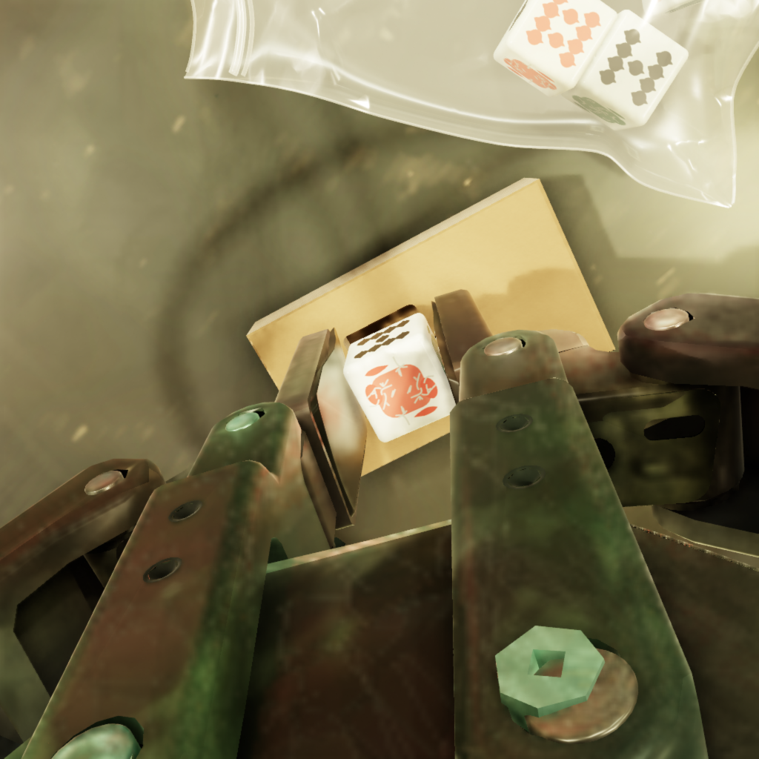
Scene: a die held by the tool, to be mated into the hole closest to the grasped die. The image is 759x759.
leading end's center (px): (402, 362)
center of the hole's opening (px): (395, 355)
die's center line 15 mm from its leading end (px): (402, 389)
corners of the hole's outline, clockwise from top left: (341, 339), (413, 301), (449, 371), (379, 407)
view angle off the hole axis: 15°
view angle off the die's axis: 19°
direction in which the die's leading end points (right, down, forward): [0.02, -0.34, 0.94]
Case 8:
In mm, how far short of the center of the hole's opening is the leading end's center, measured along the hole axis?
Unclear when looking along the axis: roughly 9 to 26 mm. A look from the side would settle it.
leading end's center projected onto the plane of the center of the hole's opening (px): (398, 344)
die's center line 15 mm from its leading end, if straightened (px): (407, 384)
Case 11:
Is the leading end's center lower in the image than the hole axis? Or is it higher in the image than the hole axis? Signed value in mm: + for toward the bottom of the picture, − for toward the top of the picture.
-2.5
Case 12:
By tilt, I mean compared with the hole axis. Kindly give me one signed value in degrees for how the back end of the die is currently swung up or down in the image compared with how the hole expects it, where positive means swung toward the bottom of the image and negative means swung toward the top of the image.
+4°
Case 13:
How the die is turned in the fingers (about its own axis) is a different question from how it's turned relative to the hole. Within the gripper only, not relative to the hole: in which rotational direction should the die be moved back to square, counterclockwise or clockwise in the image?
Clockwise
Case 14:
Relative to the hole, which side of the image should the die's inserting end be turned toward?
Left
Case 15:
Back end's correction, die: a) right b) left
a
